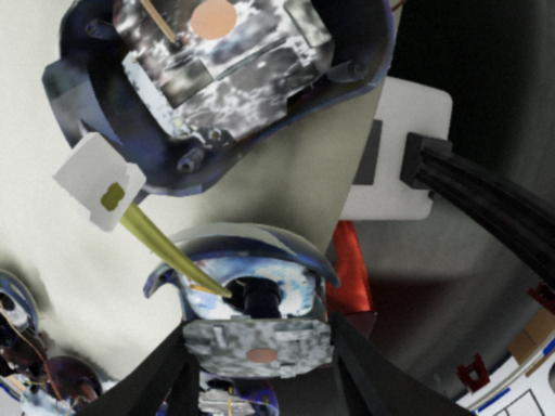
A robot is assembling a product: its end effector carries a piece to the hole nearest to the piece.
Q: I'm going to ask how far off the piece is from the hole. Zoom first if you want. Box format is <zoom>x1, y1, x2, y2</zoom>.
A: <zoom>190, 260, 330, 400</zoom>
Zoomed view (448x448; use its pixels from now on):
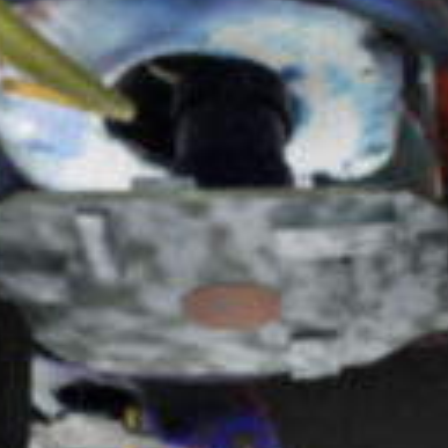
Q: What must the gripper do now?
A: Move the piece 6 mm left and 4 mm farther from the camera. Then slide it straight in.
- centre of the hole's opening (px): [189, 115]
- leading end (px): [231, 97]
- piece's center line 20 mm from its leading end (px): [231, 212]
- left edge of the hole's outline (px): [105, 111]
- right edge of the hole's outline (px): [274, 116]
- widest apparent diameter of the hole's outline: 168 px
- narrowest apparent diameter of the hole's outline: 113 px
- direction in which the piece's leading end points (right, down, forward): [-0.04, -0.43, 0.90]
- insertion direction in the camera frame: [-0.06, -0.44, 0.90]
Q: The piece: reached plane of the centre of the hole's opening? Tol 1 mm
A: yes
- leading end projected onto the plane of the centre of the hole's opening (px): [231, 96]
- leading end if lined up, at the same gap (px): [189, 116]
